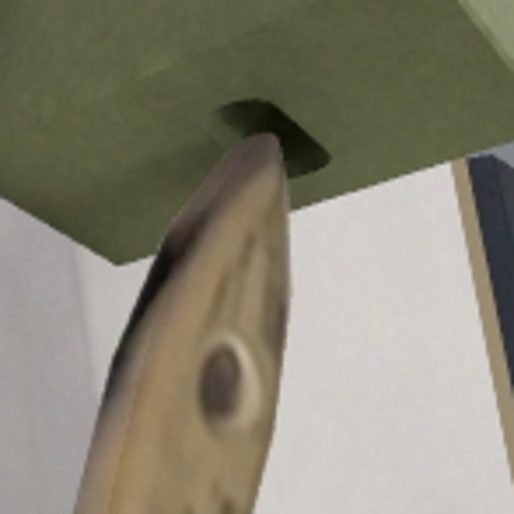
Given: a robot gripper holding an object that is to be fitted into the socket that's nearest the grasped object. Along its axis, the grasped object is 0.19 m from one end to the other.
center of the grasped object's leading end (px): (262, 139)
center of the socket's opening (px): (266, 141)
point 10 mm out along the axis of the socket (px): (263, 208)
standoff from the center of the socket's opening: 2 mm
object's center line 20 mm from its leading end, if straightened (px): (255, 283)
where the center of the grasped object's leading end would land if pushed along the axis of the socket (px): (262, 125)
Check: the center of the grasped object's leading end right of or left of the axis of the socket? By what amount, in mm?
1 mm left
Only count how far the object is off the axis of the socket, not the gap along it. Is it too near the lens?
Yes
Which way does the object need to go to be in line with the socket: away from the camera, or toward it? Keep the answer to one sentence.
It needs to go away from the camera.
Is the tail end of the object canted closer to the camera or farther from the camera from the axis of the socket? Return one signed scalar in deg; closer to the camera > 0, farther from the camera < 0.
-1
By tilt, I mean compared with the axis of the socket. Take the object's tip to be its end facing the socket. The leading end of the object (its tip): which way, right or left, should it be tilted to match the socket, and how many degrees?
Left, 9°
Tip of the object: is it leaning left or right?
Right.
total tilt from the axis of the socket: 9°
